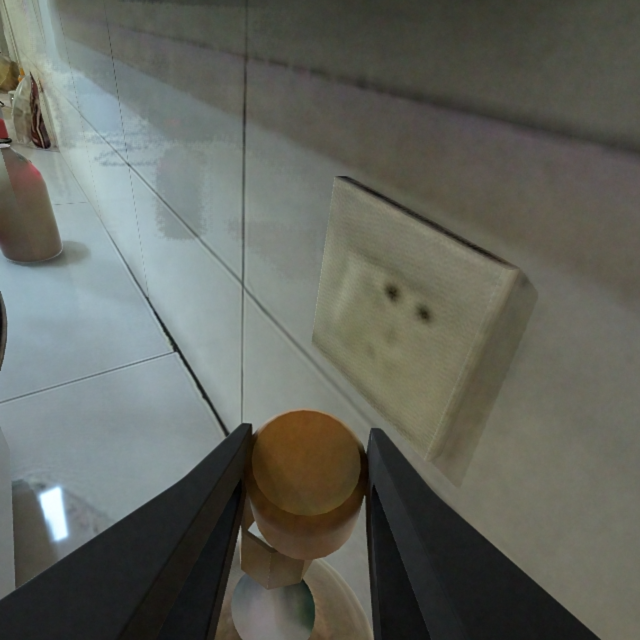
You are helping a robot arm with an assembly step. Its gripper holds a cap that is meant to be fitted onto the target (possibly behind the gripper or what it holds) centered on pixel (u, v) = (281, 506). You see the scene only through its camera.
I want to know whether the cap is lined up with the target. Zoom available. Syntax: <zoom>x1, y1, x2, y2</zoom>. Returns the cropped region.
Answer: <zoom>190, 380, 430, 620</zoom>
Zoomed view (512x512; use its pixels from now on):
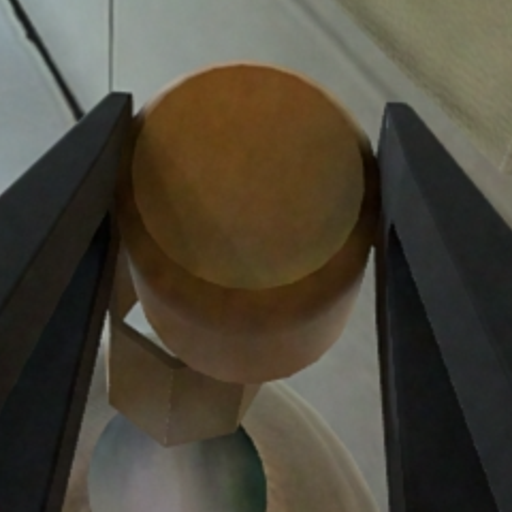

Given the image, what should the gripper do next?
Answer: Tilt the cap's tail end 11 deg farther from the camera, pivoting on its bottom. Shift the cap 7.3 mm left. Then slide it straight on.

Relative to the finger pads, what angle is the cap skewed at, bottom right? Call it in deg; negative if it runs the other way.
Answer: -2

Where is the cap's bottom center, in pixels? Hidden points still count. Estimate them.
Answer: (247, 254)

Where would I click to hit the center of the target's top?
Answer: (195, 269)

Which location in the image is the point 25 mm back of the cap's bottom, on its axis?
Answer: (259, 180)

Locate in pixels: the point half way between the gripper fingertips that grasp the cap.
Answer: (254, 134)

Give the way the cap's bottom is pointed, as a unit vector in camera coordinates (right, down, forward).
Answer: [-0.09, 0.70, 0.71]

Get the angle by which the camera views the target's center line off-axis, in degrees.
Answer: 29 deg

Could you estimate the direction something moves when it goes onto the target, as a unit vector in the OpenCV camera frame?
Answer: [-0.12, 0.81, 0.57]

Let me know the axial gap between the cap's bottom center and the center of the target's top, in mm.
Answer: 4.7 mm

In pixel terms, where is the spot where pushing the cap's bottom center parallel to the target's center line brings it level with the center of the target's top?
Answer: (244, 271)
